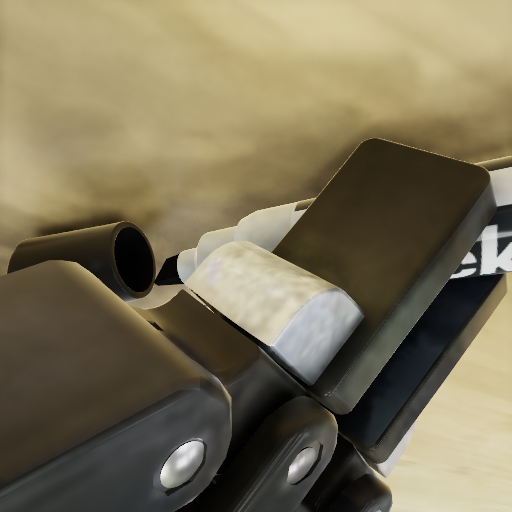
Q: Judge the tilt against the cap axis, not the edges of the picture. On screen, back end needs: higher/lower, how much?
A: Higher, 2.9°
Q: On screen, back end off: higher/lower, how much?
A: Lower, 2.9°
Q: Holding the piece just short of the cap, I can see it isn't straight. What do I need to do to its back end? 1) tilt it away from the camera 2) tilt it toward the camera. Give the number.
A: 1
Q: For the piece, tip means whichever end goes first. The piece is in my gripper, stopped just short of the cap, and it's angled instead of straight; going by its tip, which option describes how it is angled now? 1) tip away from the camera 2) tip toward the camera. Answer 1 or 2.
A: 1
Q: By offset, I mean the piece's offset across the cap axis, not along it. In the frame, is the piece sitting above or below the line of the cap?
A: Below
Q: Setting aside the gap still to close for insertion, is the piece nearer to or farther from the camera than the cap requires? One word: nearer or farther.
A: farther
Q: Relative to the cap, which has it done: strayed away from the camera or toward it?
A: away
